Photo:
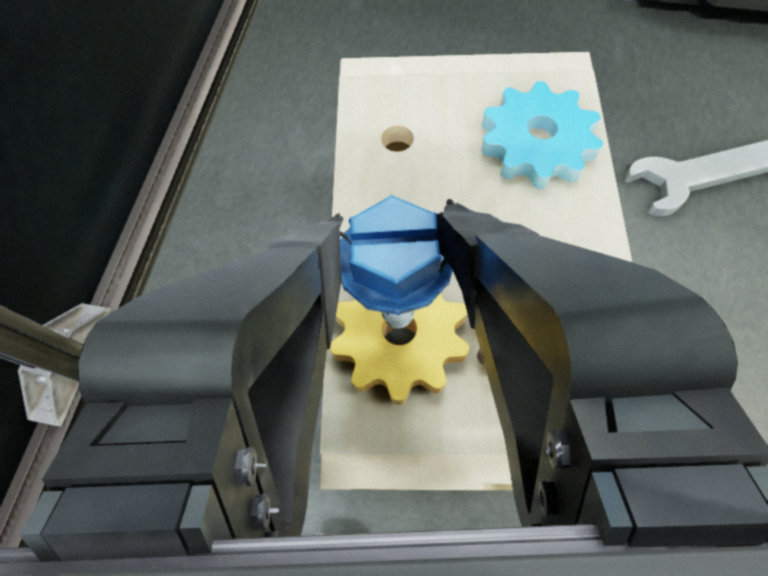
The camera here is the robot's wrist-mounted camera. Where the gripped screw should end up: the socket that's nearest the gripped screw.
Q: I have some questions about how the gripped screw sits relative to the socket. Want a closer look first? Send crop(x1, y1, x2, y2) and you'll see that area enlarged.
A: crop(350, 250, 450, 350)
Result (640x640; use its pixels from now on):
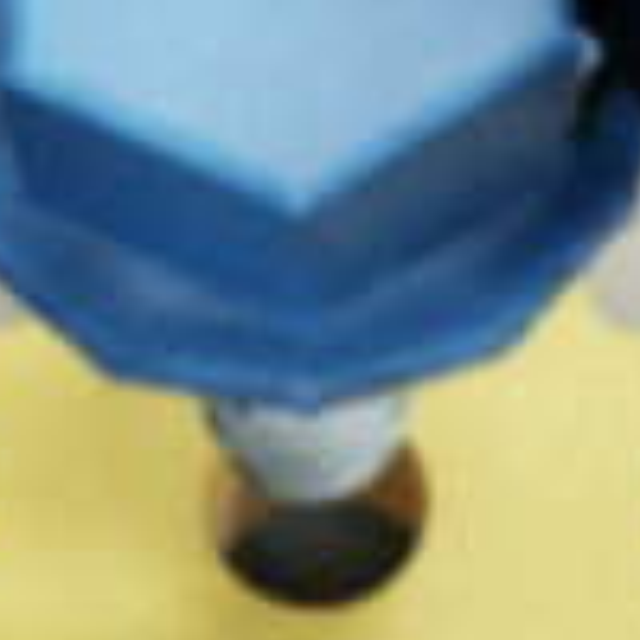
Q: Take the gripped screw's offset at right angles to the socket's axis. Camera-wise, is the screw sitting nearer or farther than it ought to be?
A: farther
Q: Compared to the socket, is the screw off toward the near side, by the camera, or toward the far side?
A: Toward the far side, 2 mm.
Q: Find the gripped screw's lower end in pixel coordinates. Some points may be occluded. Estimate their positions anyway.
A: (313, 418)
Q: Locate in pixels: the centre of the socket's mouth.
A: (315, 500)
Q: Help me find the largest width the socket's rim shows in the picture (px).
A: 225
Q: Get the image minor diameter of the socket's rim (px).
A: 212
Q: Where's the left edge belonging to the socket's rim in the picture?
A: (203, 504)
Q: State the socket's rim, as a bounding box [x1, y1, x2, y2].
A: [204, 395, 428, 608]
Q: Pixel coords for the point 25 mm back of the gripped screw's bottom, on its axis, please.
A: (305, 243)
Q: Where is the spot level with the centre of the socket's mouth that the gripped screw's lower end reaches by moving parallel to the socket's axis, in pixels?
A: (315, 472)
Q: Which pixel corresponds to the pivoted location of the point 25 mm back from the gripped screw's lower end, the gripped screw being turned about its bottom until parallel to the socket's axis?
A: (307, 248)
